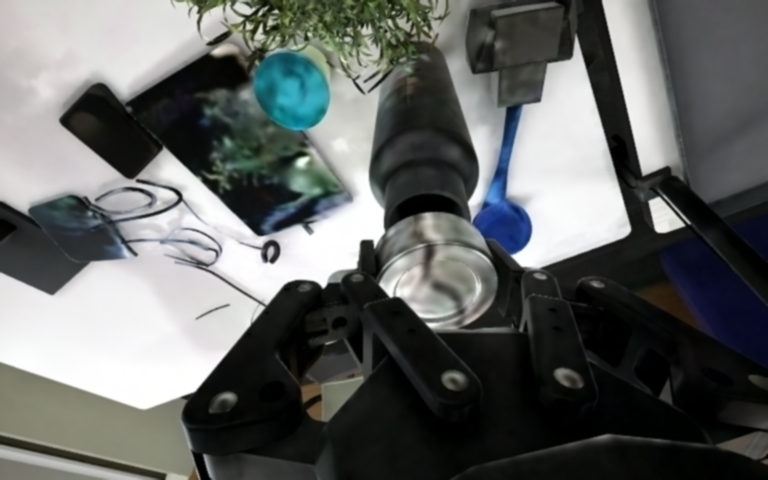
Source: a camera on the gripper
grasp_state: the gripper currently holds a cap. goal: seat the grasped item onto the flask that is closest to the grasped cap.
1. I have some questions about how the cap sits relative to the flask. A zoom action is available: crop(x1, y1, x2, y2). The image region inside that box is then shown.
crop(350, 120, 560, 330)
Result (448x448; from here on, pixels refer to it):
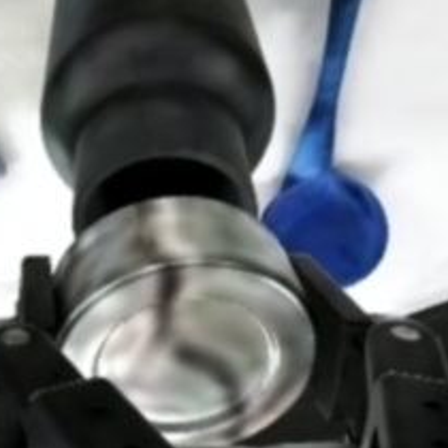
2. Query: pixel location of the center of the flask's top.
(164, 224)
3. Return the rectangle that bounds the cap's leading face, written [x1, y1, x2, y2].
[47, 194, 288, 384]
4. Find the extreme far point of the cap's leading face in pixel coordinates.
(176, 383)
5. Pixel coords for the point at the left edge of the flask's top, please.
(71, 232)
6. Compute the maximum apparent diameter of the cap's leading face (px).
243 px
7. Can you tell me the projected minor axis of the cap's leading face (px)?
186 px
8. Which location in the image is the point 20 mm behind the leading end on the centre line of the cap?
(182, 359)
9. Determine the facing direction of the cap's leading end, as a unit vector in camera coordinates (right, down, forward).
[-0.05, -0.58, 0.81]
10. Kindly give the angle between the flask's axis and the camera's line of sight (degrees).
41°
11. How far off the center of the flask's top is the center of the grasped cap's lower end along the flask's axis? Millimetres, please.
27 mm
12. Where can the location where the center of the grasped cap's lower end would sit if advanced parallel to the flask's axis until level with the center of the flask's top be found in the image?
(161, 223)
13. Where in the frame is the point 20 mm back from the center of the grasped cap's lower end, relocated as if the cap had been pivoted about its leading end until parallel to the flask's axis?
(173, 368)
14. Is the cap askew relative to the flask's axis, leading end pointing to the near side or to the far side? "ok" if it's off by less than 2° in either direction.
far side
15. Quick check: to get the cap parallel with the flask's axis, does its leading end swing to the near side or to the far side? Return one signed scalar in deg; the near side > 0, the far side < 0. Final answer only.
+7
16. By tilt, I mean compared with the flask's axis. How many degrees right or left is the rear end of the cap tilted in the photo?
6° right.
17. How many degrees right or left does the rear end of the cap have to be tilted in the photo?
6° left.
